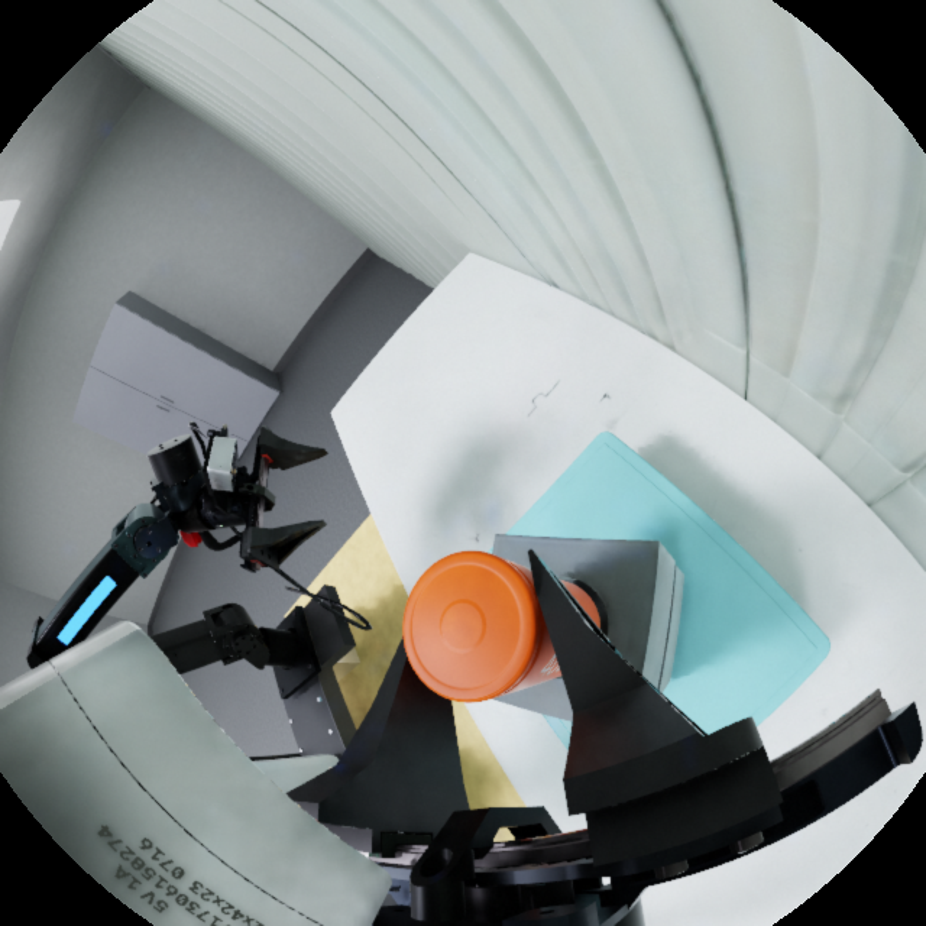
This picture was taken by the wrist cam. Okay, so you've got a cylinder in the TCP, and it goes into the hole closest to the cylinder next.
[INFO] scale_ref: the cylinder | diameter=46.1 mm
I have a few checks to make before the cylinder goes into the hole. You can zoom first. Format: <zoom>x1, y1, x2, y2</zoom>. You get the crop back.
<zoom>380, 410, 700, 730</zoom>
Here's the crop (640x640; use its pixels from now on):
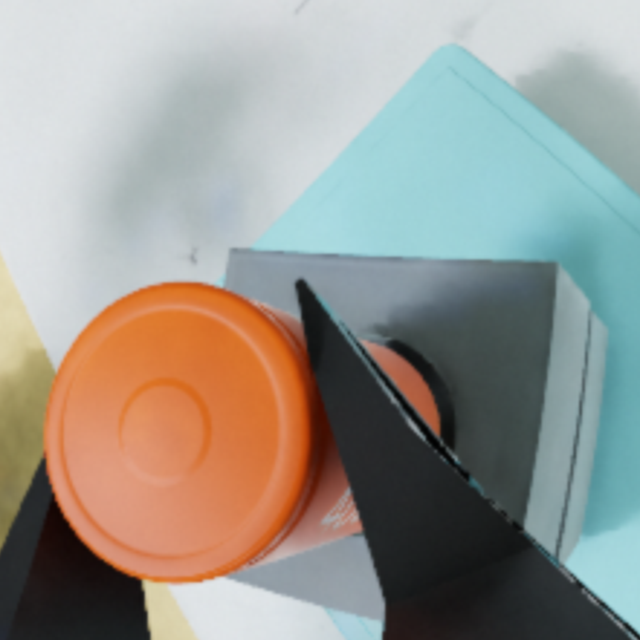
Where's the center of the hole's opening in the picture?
[354, 435]
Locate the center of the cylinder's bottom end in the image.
[344, 436]
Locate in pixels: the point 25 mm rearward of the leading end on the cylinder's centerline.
[305, 436]
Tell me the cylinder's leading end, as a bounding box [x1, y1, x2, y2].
[256, 341, 440, 531]
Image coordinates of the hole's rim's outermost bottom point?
[357, 537]
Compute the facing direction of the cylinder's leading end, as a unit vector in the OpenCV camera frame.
[0.53, 0.38, 0.76]
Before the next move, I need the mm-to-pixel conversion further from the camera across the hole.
3.8
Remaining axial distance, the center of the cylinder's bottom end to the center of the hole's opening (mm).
6.5 mm
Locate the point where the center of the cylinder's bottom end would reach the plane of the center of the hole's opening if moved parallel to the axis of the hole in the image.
[355, 435]
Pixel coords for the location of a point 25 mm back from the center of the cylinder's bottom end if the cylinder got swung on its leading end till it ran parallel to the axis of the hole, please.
[297, 438]
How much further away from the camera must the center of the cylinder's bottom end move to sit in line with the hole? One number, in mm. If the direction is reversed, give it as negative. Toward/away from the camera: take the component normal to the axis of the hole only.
0.2
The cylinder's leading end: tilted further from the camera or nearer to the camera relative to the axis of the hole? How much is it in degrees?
Further, 4°
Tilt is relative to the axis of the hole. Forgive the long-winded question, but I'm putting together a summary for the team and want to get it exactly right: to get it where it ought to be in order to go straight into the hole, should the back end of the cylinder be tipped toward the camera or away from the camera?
Away
